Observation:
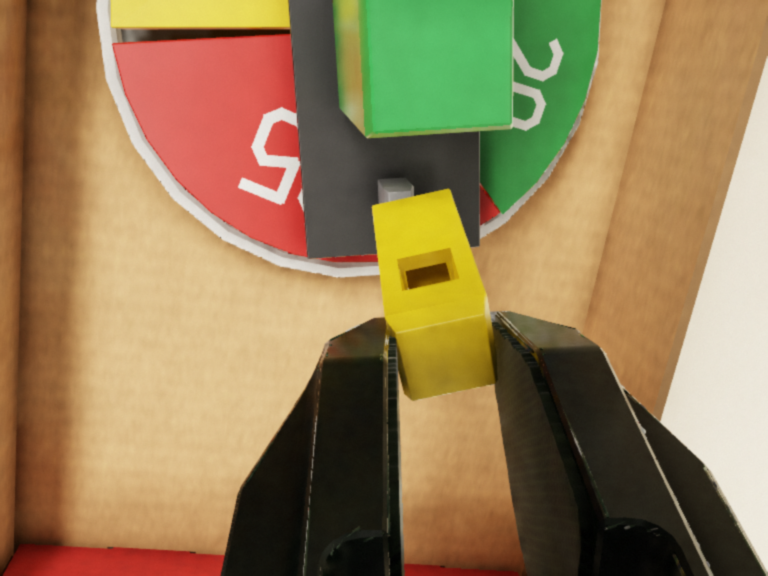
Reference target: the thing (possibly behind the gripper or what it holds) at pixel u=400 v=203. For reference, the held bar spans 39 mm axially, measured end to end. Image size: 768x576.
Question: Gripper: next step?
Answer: Tilt the held bar's rear end 3 degrees to the right and 13 degrees toward the top of the picture, pivoting on its leading end. Turn it 11 degrees clockwise, as seen from its rear end. Then guide it straight on.
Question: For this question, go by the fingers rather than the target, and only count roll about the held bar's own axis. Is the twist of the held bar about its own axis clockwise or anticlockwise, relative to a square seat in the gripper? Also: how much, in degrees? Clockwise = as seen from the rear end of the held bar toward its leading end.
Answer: anticlockwise, 10 degrees
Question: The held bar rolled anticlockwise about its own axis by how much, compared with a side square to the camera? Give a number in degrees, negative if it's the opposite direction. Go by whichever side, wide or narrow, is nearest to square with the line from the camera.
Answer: -1
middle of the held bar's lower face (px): (417,231)
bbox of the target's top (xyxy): [386, 188, 414, 217]
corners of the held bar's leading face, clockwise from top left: (371,204), (449,187), (462,256), (387,272)
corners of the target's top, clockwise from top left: (386,190), (413,188), (414,215), (387,217)
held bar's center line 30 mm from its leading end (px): (438,323)
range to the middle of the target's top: 15.8 cm
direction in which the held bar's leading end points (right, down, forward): [-0.06, -0.51, 0.86]
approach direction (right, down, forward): [-0.12, -0.30, 0.95]
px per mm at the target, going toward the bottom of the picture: 4.7
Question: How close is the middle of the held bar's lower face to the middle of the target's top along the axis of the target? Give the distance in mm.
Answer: Hard to tell from nearly end-on: about 9 to 26 mm. A side view would help.
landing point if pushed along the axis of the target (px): (399,205)
